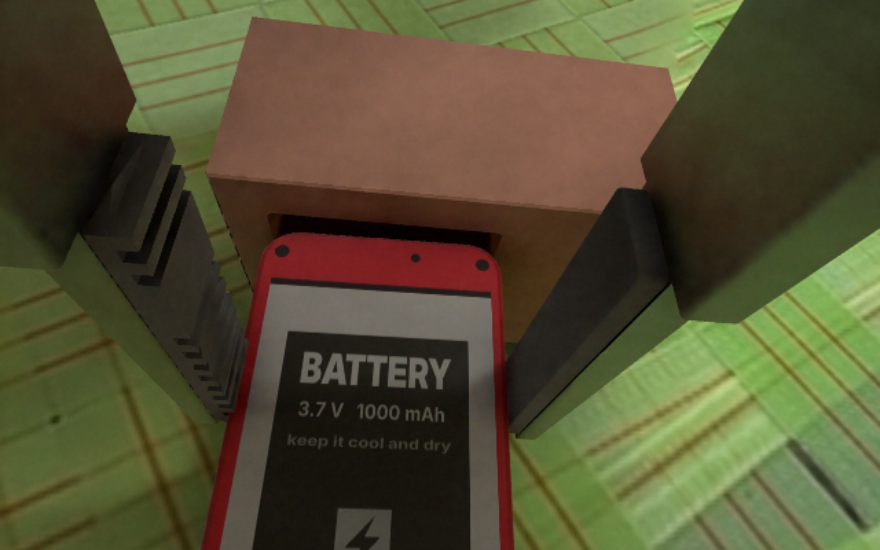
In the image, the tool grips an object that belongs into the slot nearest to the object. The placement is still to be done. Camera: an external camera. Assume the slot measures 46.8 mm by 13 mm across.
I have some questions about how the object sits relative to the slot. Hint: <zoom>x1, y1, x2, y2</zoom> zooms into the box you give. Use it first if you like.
<zoom>160, 50, 640, 530</zoom>
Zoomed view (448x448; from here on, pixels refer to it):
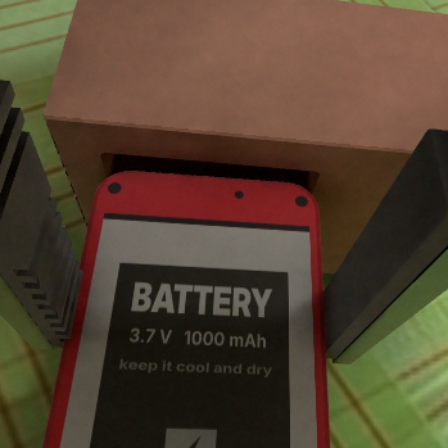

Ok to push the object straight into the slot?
Yes. It's lined up and straight, so slide it straight in.

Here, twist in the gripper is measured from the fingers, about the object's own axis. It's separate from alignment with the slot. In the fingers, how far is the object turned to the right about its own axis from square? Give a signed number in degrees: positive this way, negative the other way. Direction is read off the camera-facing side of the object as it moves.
-2

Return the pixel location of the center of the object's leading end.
[210, 189]

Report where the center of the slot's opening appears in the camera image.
[211, 178]

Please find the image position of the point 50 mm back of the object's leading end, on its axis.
[191, 439]

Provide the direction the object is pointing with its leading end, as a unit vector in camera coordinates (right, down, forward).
[0.01, -0.87, 0.49]

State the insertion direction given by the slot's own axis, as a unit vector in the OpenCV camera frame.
[0.02, -0.87, 0.48]

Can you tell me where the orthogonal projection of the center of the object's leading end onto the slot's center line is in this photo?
[210, 189]

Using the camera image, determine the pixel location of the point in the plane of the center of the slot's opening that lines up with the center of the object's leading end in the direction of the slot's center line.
[211, 178]
